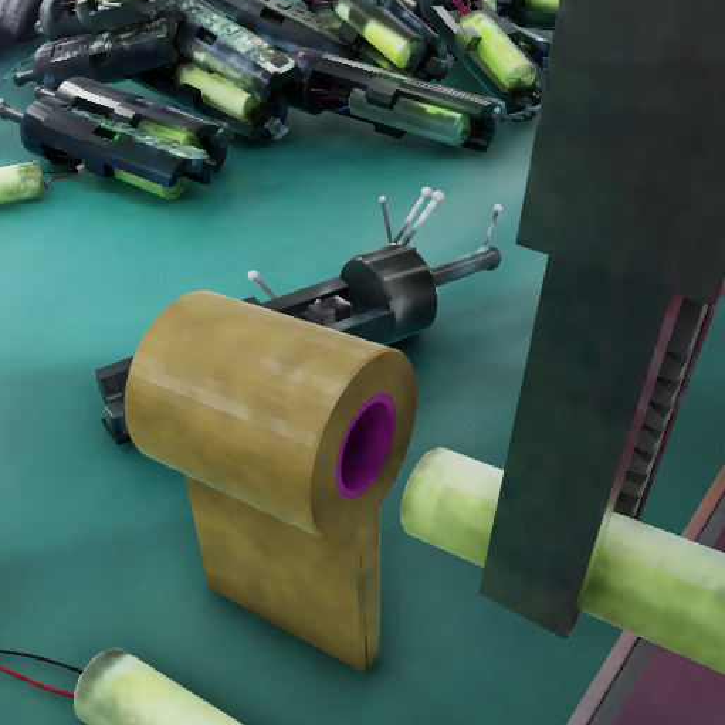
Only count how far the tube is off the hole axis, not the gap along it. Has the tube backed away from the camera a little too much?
Yes

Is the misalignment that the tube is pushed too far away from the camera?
Yes

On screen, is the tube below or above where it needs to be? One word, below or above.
below

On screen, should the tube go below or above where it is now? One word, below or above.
above

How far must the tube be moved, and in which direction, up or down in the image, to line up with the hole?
3.1 mm up
